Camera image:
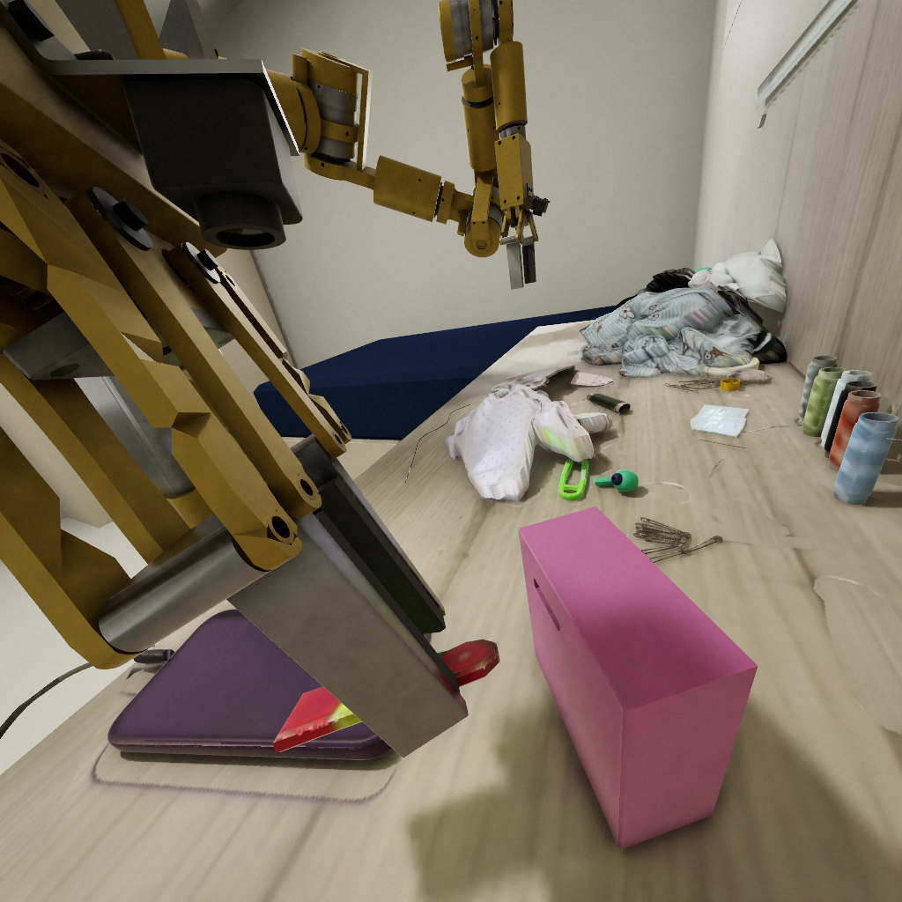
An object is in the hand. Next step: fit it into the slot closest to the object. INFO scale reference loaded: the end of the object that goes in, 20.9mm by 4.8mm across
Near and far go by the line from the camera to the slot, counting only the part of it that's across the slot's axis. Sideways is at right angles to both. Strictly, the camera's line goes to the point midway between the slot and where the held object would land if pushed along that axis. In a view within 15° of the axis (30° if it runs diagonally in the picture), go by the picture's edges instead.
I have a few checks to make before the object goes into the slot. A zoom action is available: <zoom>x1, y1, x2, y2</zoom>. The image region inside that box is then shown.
<zoom>240, 460, 660, 880</zoom>
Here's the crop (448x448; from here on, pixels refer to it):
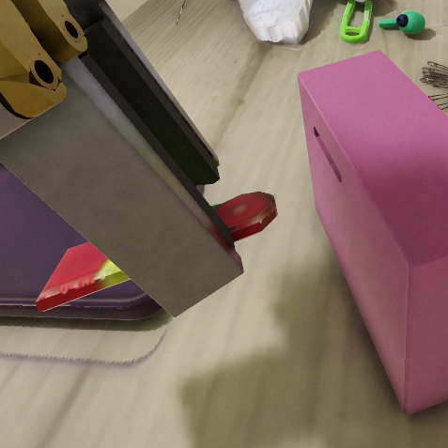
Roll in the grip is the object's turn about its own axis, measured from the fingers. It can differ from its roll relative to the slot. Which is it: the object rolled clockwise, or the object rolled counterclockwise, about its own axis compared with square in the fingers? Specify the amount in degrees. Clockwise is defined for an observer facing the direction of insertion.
20° counterclockwise
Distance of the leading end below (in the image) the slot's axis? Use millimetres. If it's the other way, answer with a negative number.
10
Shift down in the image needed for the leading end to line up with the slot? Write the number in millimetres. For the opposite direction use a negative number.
-10
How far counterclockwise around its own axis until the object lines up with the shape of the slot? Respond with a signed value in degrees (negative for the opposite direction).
-30
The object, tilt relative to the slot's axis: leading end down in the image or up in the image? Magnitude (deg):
1° up
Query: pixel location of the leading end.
(277, 203)
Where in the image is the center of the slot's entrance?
(326, 153)
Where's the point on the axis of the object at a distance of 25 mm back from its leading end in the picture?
(201, 229)
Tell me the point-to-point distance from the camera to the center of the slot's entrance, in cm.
14.1 cm
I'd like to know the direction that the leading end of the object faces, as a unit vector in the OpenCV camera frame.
[0.96, -0.26, 0.10]
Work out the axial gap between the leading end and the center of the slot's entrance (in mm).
21
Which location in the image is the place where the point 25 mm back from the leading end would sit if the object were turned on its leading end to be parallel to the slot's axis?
(201, 227)
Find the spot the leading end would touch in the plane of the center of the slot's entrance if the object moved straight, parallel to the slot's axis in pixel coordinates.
(337, 184)
